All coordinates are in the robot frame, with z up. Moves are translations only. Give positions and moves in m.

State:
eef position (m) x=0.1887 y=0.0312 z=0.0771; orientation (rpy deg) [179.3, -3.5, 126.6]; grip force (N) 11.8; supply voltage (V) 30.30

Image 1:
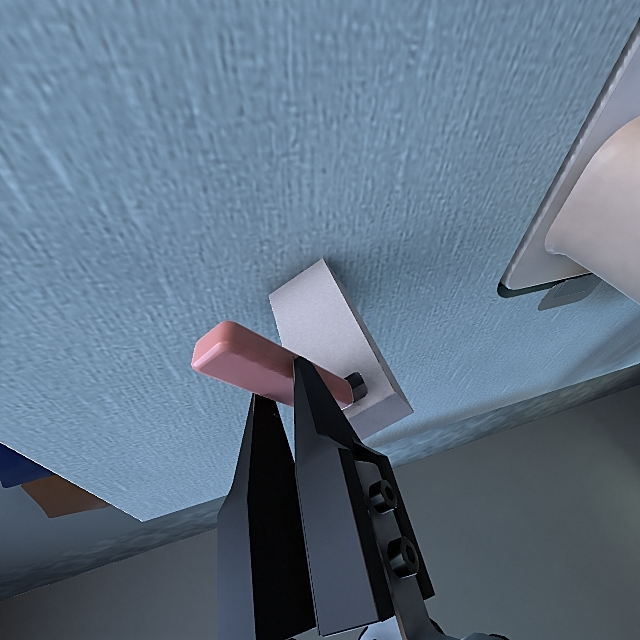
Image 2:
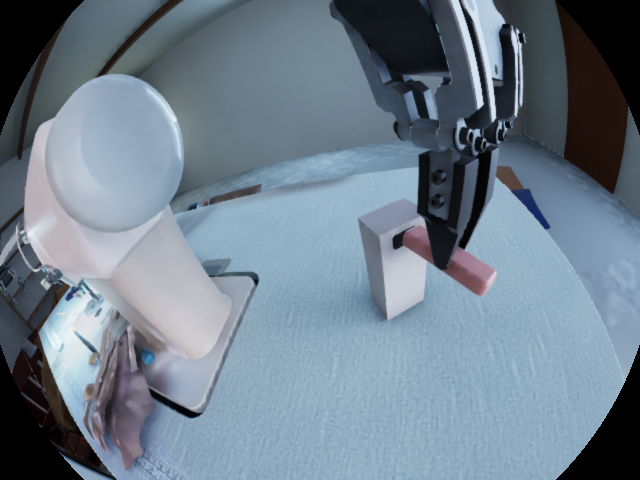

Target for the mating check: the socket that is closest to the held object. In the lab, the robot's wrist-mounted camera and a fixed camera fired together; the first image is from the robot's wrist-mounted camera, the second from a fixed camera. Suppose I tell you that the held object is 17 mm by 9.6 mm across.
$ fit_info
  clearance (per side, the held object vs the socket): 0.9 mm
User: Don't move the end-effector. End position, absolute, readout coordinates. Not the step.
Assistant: x=0.1887 y=0.0312 z=0.0771

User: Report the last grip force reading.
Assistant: 11.8 N
